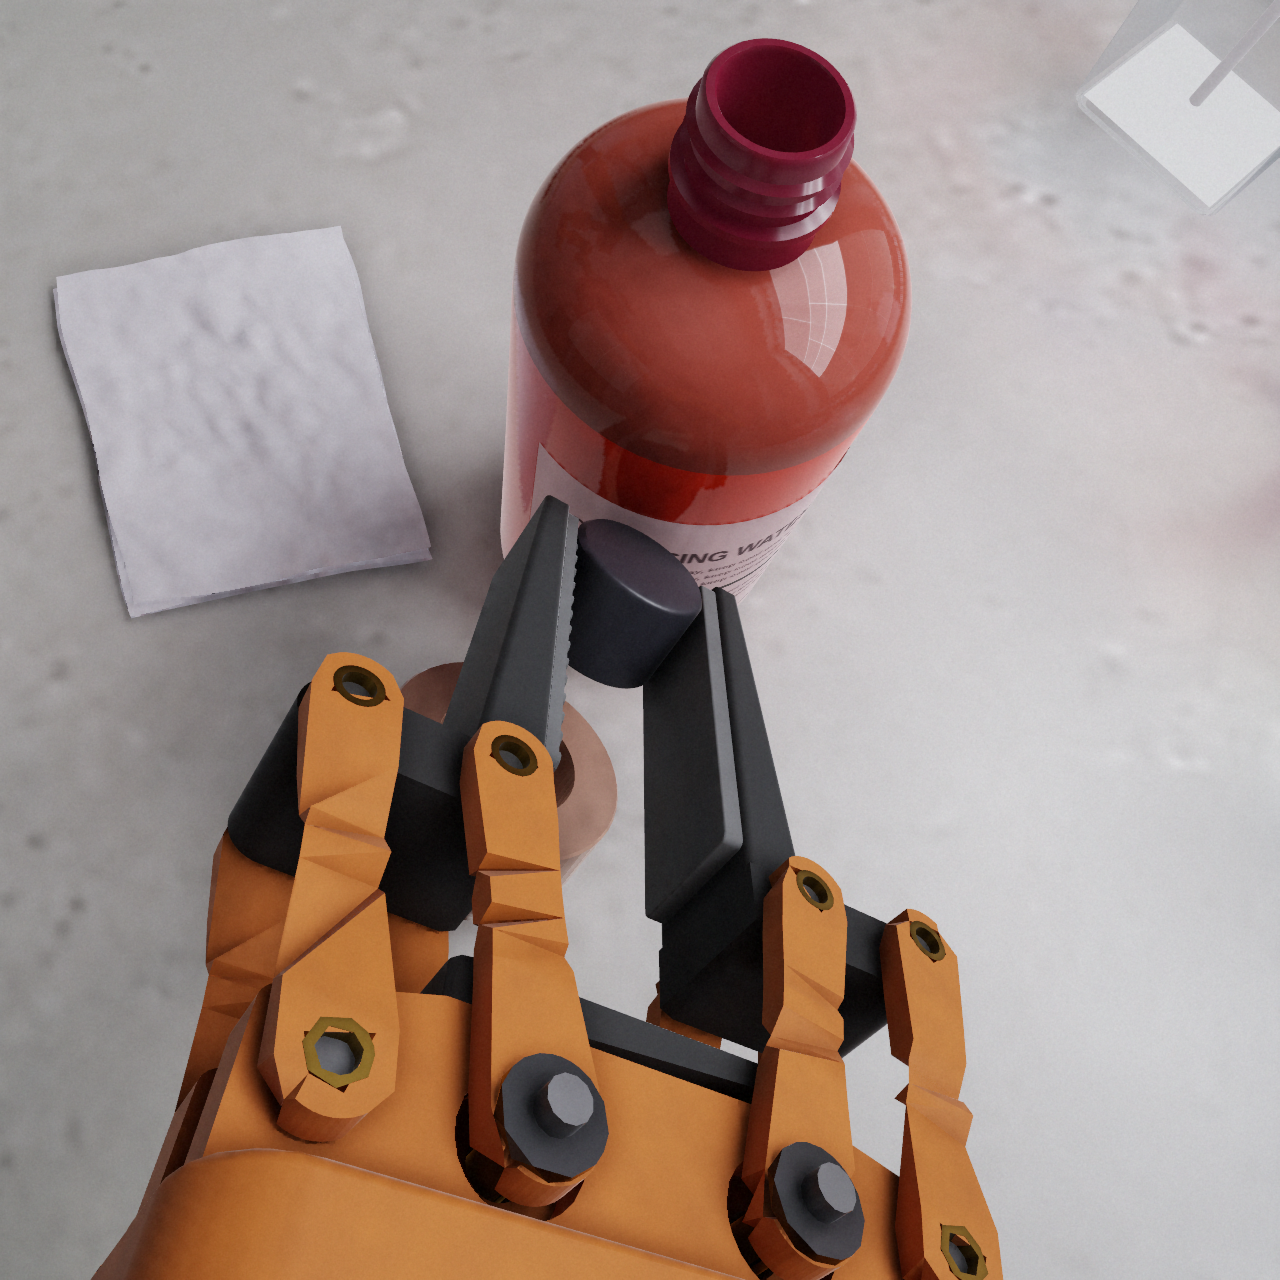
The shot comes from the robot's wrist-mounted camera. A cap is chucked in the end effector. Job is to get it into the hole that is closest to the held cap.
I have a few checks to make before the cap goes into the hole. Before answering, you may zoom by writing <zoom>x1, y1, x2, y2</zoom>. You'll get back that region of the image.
<zoom>350, 490, 730, 870</zoom>
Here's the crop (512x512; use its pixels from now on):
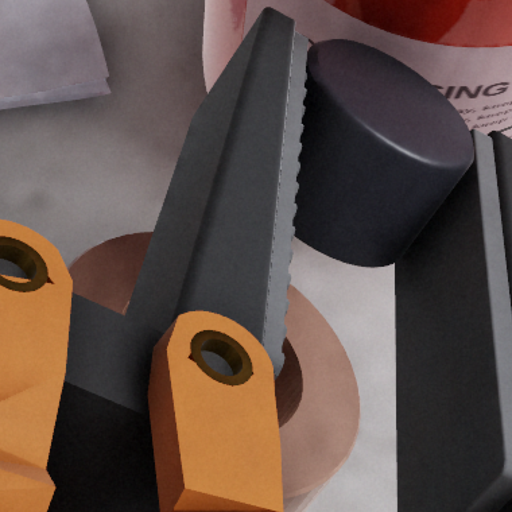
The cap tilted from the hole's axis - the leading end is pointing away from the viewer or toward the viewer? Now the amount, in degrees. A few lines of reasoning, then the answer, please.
Leading end at (323, 201)
10 mm back along its center line: (362, 147)
If it were straight, that would be at (358, 150)
The difference has a component of 5.4 px away from the viewer
At about 4.02 px/mm, that's 5.4 / 4.02 = 1.3 mm
Its tail end leans asin(1.3 / 10) = 7° that way, so its leading end points toward the viewer
Answer: 7° toward
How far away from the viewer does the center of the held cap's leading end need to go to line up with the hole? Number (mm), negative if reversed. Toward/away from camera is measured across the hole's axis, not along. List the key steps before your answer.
Leading end at (323, 201), hole at (213, 354)
Gap along the axis ≈ 33.5 mm
Pushed straight in, it lands at (220, 354)
Its miss has a component of 4.1 px away from the viewer
Scale that way ≈ 4.58 px/mm
Offset = 4.1 / 4.58 = 0.9 mm
Answer: -0.9
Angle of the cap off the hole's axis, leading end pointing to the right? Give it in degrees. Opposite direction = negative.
-1
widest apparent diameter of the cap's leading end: 191 px
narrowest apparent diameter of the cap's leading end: 87 px
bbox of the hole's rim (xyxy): [119, 278, 302, 437]
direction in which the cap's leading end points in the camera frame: [-0.54, 0.73, 0.43]
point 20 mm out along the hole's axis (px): (272, 266)
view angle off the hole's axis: 48°
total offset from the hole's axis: 1.2 mm
